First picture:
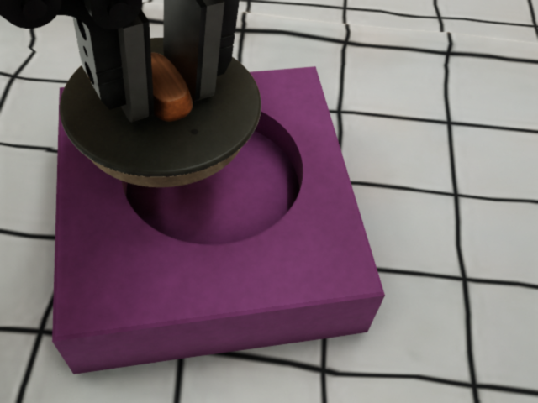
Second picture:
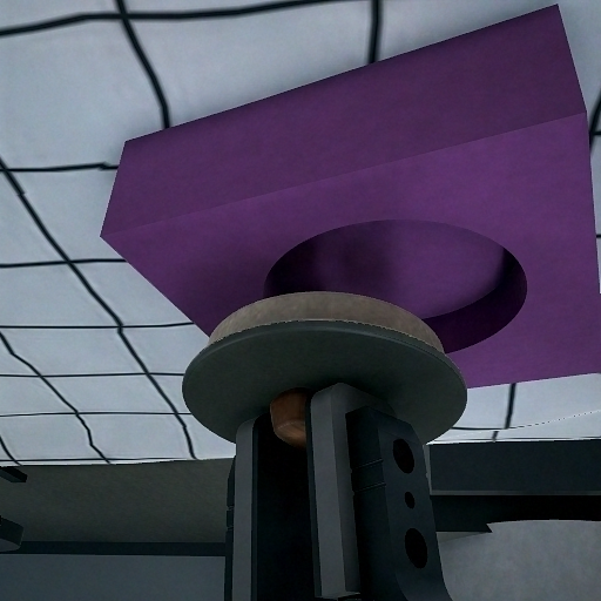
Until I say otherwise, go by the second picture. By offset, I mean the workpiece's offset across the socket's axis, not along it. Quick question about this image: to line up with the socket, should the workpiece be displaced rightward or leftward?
It should be displaced rightward.
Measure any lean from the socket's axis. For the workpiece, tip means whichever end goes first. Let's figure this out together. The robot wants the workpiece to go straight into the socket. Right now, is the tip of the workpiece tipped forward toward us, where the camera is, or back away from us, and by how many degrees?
Back away from us, 4 degrees.
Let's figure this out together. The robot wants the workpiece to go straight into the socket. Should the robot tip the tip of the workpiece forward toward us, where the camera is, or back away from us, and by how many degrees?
Forward toward us, 4 degrees.
